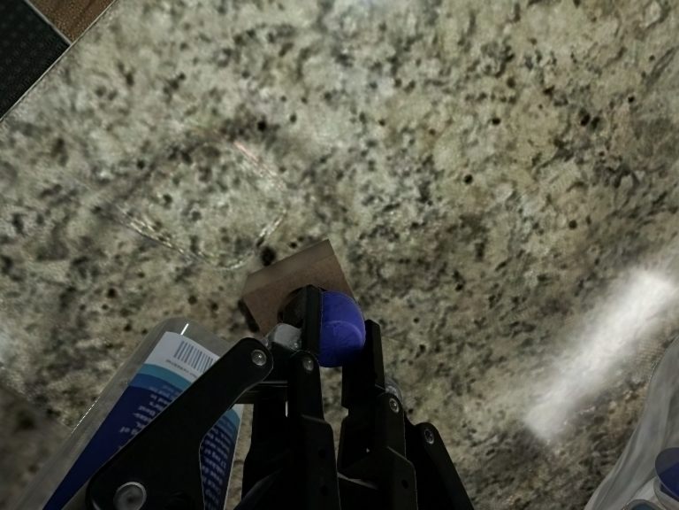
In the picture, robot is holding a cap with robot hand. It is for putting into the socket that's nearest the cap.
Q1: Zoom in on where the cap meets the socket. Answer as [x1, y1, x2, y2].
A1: [250, 210, 410, 370]
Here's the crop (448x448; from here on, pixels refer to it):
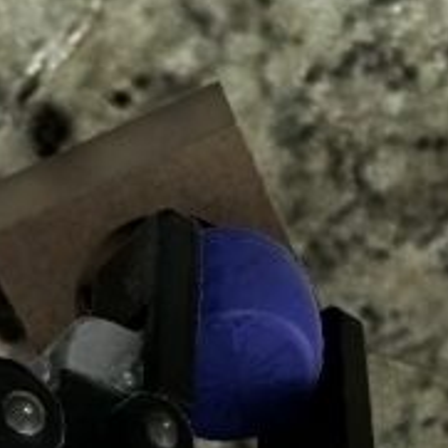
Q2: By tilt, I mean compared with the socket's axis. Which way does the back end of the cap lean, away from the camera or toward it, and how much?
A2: Away from the camera, 9.5 degrees.
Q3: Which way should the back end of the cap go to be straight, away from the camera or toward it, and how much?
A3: Toward the camera, 9.5 degrees.
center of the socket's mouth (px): [166, 298]
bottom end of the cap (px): [219, 295]
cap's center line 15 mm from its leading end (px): [230, 347]
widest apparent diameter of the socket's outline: 182 px
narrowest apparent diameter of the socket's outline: 164 px
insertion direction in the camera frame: [-0.13, -0.27, 0.95]
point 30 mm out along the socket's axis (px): [175, 384]
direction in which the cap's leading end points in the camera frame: [-0.15, -0.42, 0.89]
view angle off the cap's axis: 35.3°
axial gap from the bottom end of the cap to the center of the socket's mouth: 3.2 mm
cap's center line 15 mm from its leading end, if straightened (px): [228, 334]
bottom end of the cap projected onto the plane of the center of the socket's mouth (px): [217, 287]
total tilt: 9.5°
